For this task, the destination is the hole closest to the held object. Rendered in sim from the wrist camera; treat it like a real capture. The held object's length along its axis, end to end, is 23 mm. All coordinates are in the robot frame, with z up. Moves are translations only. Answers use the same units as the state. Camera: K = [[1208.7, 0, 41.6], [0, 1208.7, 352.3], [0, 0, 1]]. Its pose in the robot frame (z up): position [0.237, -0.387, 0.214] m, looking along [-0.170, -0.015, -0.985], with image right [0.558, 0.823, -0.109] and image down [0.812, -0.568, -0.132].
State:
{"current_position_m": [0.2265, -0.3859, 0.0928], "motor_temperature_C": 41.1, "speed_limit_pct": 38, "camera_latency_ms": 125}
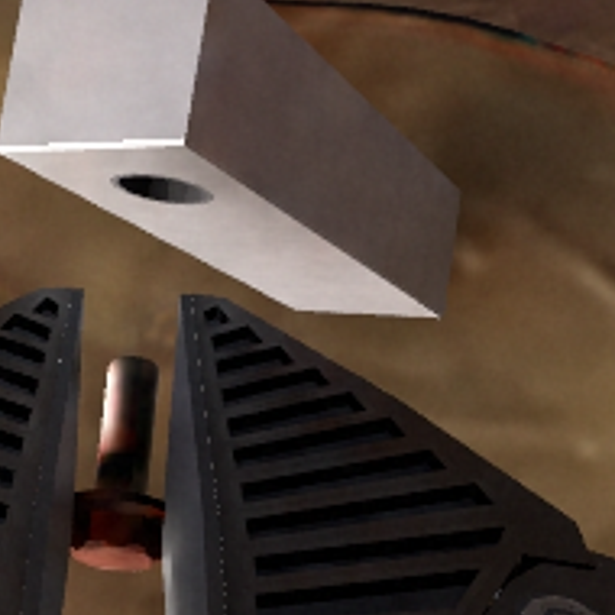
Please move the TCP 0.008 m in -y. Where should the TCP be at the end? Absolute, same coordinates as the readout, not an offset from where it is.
[0.2265, -0.3939, 0.0928]
